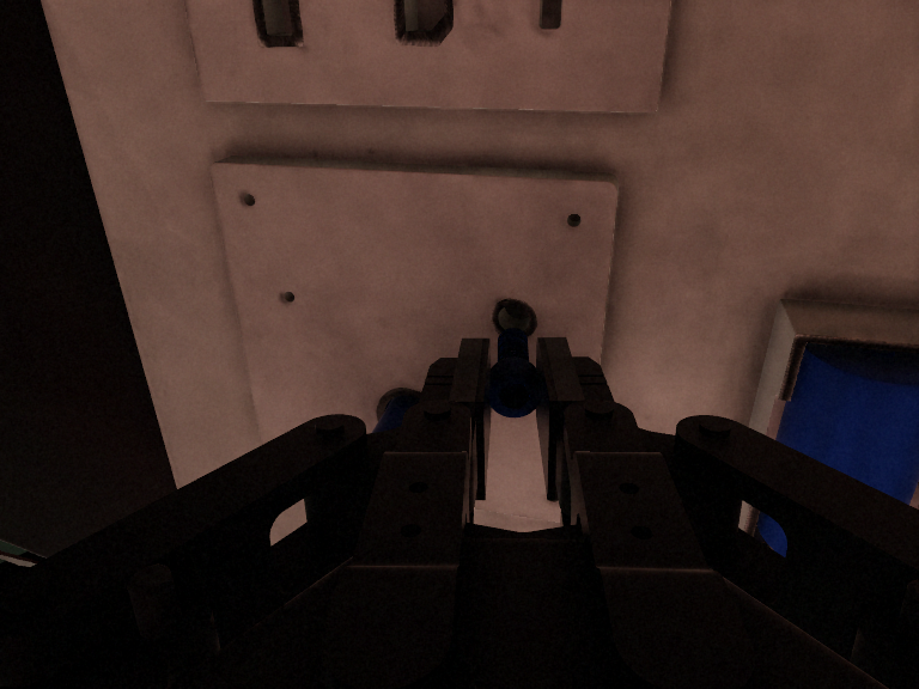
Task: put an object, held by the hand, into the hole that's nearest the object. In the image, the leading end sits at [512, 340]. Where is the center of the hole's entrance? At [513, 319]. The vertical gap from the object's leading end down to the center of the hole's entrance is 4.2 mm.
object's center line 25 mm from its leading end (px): [513, 389]
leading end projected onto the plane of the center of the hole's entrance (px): [515, 333]

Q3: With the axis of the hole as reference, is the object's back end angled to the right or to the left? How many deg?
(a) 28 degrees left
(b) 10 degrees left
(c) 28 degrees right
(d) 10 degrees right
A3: d

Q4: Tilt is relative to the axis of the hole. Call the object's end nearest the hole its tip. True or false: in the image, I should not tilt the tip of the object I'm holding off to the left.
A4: True

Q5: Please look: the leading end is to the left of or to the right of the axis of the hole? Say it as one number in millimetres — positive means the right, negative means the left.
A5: +1.7

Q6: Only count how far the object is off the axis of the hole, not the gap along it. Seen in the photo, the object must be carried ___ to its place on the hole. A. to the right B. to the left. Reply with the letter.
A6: B

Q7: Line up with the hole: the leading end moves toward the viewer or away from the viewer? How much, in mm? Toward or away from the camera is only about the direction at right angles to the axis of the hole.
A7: toward, 3.8 mm

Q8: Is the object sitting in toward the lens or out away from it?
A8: out
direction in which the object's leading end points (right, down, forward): [0.06, -0.48, 0.88]
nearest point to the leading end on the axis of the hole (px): [511, 326]
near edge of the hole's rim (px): [518, 306]
